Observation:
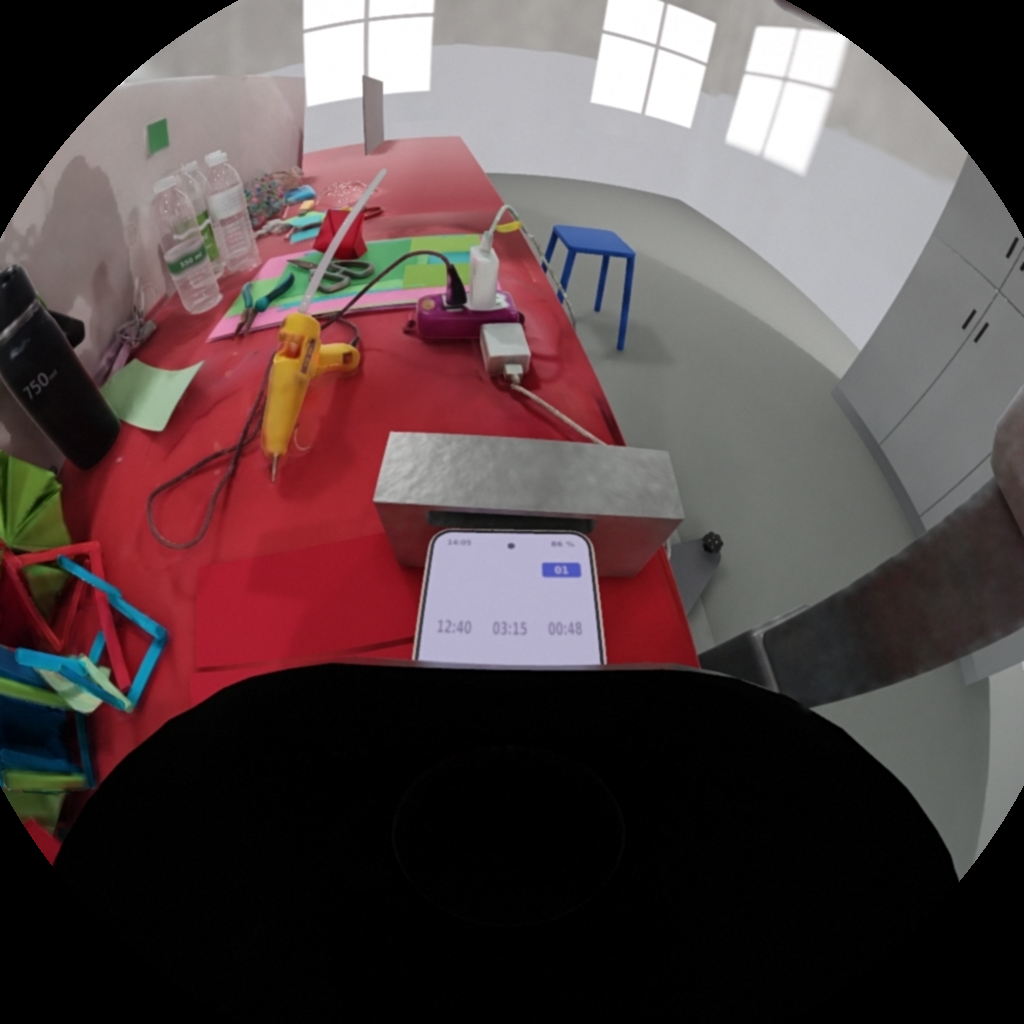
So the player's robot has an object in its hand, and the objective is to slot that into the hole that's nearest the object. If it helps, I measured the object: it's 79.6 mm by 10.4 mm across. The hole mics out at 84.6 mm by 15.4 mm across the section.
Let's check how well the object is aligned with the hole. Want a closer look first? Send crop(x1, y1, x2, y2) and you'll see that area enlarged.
crop(360, 410, 700, 750)
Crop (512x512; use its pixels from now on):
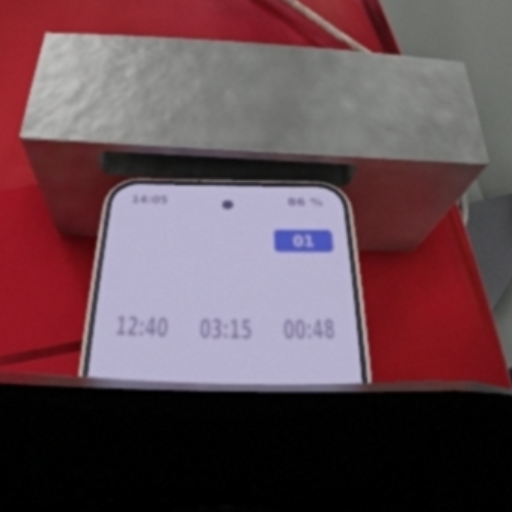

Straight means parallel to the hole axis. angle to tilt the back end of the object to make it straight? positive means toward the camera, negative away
-8.5°

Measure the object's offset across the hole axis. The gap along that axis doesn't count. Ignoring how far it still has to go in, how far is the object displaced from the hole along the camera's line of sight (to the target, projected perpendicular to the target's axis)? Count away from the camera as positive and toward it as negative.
+3.4 mm

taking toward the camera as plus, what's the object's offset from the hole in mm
-3.4 mm

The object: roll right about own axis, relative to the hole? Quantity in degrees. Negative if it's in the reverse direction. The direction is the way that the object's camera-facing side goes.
-4.0

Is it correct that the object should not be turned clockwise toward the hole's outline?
No

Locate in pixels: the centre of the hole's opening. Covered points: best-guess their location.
(228, 169)

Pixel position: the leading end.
(227, 187)

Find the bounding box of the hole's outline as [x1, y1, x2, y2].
[98, 150, 358, 187]

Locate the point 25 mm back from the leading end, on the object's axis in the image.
(226, 252)

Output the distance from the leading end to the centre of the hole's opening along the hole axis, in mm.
4.7

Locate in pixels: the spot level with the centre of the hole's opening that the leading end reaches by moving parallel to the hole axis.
(228, 175)

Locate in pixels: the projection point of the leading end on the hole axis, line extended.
(228, 182)

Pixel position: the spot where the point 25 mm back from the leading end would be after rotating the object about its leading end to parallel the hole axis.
(226, 257)
